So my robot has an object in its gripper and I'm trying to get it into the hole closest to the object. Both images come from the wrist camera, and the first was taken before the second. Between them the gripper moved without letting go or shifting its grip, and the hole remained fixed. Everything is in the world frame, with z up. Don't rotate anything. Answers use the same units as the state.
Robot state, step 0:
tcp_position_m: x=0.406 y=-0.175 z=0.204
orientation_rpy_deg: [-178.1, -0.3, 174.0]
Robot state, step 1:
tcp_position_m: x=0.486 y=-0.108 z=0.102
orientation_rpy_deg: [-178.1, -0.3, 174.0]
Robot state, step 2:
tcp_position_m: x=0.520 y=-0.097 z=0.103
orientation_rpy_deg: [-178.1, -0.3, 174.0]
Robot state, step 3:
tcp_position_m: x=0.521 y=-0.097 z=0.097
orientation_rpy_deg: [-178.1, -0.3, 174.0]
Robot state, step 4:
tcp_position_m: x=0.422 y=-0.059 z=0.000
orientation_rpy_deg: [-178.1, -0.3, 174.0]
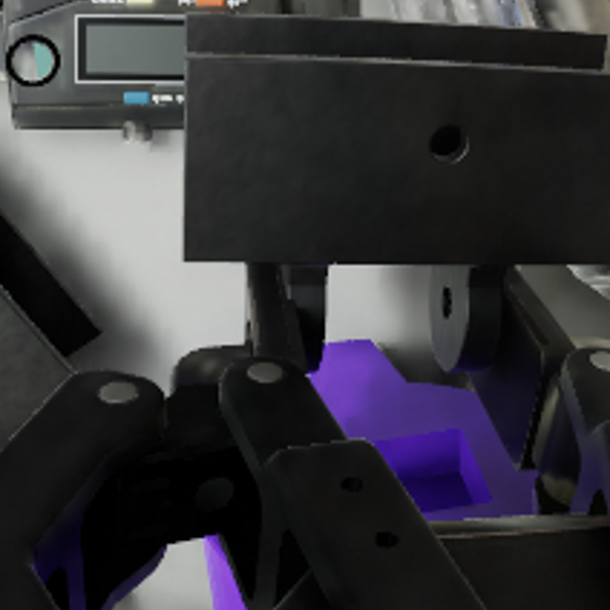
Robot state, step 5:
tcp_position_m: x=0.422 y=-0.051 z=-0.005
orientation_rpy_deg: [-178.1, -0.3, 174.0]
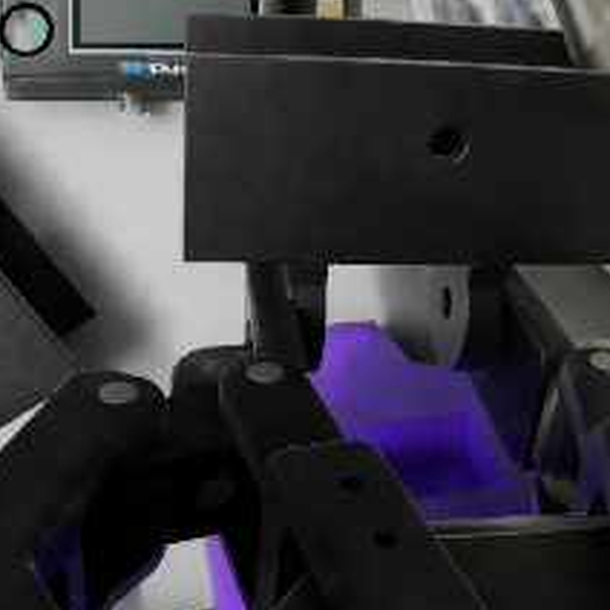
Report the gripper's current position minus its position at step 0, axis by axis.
x=0.016 y=0.124 z=-0.209
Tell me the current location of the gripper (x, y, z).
x=0.422 y=-0.051 z=-0.005
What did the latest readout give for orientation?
[-178.1, -0.3, 174.0]
